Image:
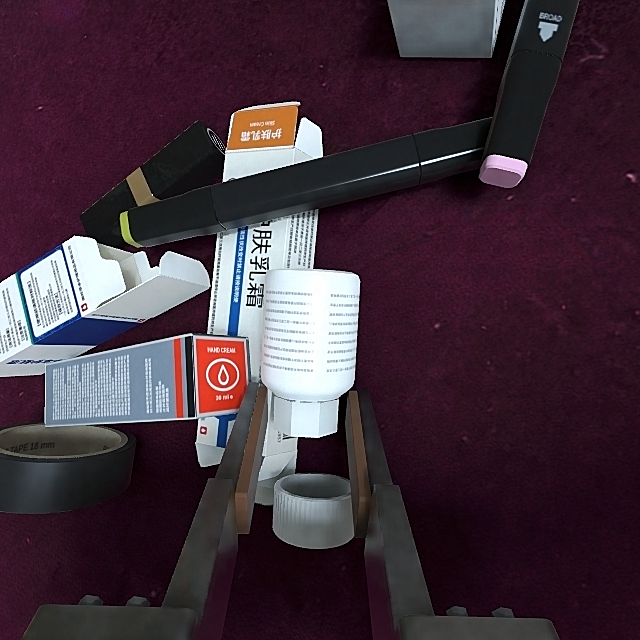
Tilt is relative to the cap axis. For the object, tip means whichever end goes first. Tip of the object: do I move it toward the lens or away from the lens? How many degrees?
Toward the lens, 7°
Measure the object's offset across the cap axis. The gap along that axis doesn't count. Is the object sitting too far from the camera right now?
Yes
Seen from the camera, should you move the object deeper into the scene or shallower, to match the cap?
Shallower
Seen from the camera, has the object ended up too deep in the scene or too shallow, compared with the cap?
Too deep
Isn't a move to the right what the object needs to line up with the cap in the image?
Yes
